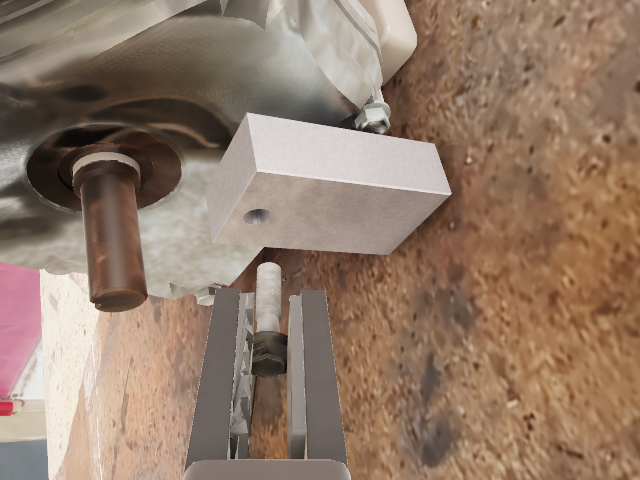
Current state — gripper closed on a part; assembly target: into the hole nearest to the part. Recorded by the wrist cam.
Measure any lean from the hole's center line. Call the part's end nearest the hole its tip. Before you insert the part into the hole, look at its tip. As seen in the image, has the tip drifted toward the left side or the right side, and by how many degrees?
The right side, 8.0 degrees
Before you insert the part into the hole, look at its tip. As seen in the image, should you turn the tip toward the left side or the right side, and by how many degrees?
The left side, 8.0 degrees
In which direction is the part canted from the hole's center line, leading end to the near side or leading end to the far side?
Far side
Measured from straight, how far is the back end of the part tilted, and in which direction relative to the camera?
16.1°, toward the camera
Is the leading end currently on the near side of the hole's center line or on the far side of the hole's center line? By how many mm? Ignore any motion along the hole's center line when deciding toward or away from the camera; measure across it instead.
Near side, 0.2 mm
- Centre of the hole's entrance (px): (257, 216)
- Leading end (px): (269, 270)
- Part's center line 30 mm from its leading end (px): (267, 347)
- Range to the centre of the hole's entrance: 22.3 cm
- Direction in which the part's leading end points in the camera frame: [-0.04, -0.70, 0.71]
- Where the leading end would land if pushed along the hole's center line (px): (259, 216)
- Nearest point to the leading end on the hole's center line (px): (266, 271)
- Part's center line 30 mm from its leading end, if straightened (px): (284, 358)
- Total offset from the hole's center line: 0.9 mm
